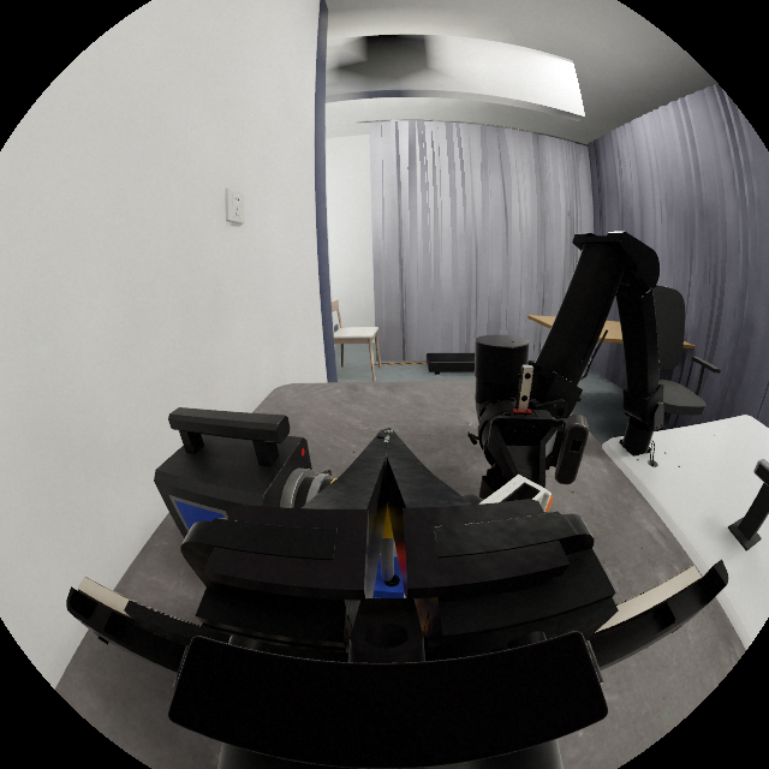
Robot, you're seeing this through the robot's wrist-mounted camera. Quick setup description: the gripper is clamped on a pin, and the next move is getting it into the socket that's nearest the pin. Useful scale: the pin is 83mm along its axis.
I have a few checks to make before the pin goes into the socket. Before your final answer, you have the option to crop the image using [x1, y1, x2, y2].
[310, 520, 440, 650]
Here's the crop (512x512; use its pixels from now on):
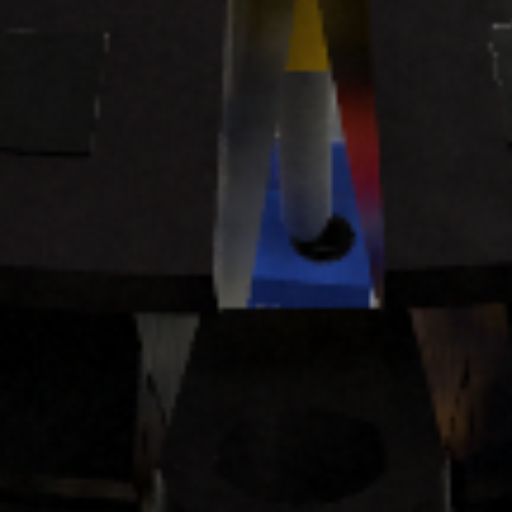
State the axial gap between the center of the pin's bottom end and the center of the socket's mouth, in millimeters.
1 mm
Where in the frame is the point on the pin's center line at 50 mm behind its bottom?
(301, 30)
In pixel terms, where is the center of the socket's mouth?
(322, 237)
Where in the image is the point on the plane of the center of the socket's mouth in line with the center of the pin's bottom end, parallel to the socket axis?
(306, 234)
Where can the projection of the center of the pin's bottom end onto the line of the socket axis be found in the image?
(322, 234)
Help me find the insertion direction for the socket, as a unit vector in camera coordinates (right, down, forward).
[0.03, 0.93, 0.37]
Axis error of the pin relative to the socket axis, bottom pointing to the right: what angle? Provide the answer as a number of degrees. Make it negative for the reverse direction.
-0.8
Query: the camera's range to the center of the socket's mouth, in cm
18.9 cm
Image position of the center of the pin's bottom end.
(305, 230)
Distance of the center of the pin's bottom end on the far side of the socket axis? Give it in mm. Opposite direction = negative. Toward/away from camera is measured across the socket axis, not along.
1
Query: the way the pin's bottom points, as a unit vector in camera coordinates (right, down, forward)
[0.02, 0.90, 0.43]
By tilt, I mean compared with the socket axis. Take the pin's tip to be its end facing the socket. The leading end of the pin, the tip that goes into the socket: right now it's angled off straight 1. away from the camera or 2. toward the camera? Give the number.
1
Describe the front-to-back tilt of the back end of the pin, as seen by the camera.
Leaning toward the camera
